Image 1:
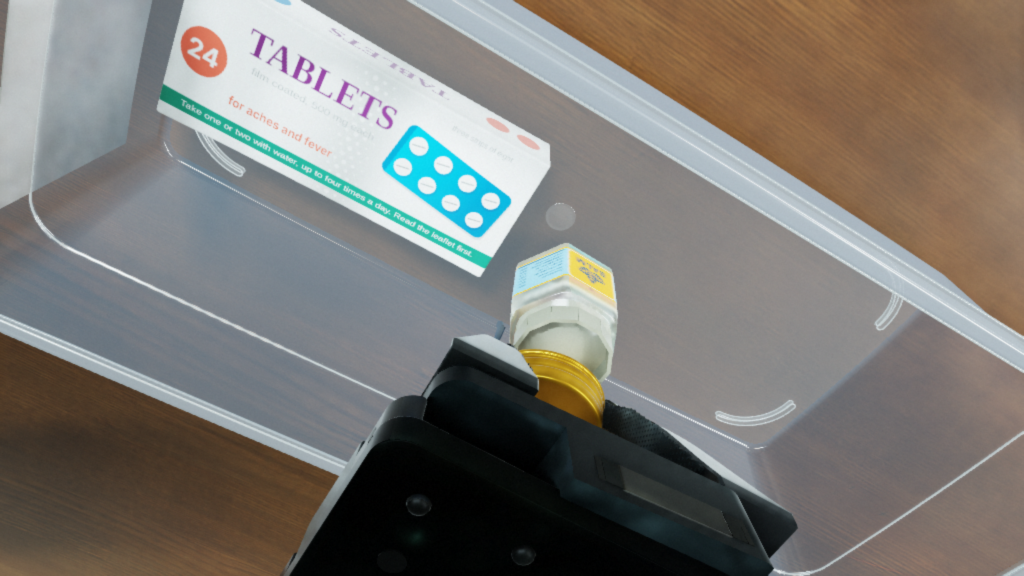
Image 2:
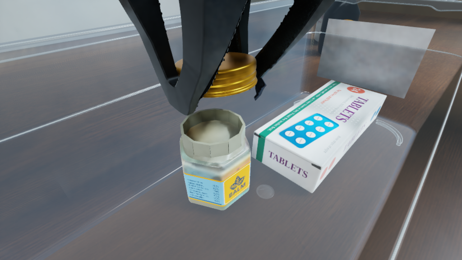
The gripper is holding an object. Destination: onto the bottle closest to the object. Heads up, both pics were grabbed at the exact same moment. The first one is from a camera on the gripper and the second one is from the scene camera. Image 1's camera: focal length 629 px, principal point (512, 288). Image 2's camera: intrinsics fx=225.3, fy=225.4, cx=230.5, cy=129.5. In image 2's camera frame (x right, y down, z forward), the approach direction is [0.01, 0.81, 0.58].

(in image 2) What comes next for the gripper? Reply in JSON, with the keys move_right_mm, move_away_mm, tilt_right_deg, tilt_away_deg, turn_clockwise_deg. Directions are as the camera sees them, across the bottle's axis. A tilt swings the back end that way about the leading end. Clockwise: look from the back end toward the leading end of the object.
{"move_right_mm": -3.7, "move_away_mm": -6.0, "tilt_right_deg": 2, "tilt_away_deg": -6, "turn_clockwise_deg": 0}
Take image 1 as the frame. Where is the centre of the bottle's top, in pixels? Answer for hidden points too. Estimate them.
(562, 360)
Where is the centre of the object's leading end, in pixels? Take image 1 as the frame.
(540, 397)
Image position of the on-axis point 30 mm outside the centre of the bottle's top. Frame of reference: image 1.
(561, 420)
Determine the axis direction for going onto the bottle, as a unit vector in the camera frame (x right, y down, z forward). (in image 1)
[0.07, -0.52, 0.85]
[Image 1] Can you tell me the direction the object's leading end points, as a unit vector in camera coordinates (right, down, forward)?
[0.15, -0.58, 0.80]
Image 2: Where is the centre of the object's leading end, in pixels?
(217, 82)
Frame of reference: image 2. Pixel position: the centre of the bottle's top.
(212, 124)
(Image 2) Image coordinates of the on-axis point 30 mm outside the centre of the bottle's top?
(208, 71)
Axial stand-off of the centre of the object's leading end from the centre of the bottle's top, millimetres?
21.3 mm
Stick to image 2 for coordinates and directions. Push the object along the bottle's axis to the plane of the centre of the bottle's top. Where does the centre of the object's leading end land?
(218, 118)
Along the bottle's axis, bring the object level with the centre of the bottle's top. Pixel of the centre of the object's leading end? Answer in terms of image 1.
(542, 356)
